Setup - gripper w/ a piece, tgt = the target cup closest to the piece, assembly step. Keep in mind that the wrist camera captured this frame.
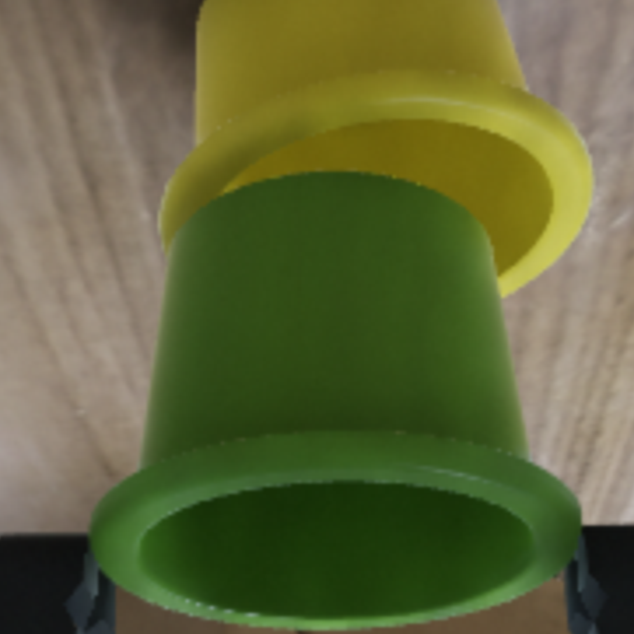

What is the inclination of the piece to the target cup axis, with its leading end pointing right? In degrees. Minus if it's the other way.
5
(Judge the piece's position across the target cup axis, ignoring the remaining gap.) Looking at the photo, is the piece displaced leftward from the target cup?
Yes
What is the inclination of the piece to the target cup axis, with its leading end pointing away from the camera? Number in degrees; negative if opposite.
1
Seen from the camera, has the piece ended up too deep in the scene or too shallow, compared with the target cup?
Too shallow
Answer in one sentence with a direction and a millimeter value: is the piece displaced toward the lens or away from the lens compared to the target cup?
It is displaced 3.5 mm toward the lens.
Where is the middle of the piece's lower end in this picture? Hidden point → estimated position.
(330, 264)
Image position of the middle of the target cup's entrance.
(379, 233)
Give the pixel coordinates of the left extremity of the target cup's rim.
(204, 259)
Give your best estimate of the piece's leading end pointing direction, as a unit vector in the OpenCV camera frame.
[-0.02, -0.81, 0.59]
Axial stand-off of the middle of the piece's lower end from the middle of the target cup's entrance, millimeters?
5.6 mm
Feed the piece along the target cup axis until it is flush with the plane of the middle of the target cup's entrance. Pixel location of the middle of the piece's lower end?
(325, 225)
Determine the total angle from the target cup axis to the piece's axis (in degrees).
5 degrees
